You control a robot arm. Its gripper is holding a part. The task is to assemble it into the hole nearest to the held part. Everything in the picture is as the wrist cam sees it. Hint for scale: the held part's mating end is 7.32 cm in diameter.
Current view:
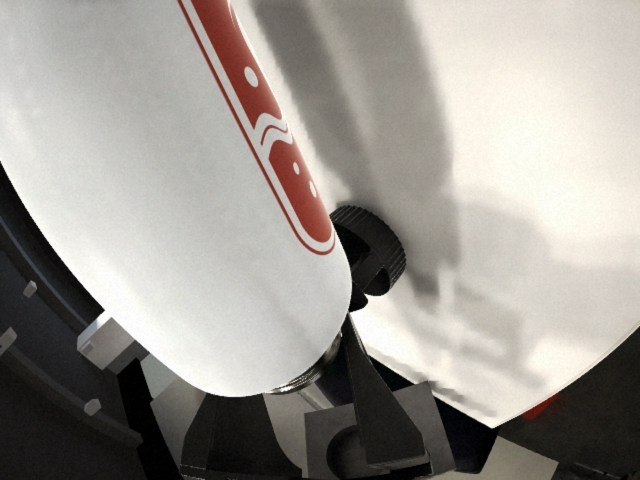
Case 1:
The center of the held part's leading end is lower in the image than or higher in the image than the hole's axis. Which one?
higher

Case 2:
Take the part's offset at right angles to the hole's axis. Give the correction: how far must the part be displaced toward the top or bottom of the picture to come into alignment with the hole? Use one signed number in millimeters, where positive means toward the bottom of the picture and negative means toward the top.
+16.4 mm

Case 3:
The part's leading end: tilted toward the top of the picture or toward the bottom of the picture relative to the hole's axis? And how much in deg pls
1 degree down

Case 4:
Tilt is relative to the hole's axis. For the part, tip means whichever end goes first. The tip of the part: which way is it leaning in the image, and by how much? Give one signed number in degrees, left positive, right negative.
-2°

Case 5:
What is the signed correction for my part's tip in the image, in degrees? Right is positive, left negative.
-2°
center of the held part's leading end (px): (288, 344)
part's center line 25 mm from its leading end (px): (264, 315)
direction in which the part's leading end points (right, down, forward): [0.37, 0.77, 0.52]
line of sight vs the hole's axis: 17 degrees

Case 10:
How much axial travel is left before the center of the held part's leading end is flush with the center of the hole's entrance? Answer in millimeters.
Hard to tell at this size: roughly 221 to 258 mm. A closer look would settle it.
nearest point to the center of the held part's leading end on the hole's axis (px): (248, 376)
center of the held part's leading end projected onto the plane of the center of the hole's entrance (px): (374, 438)
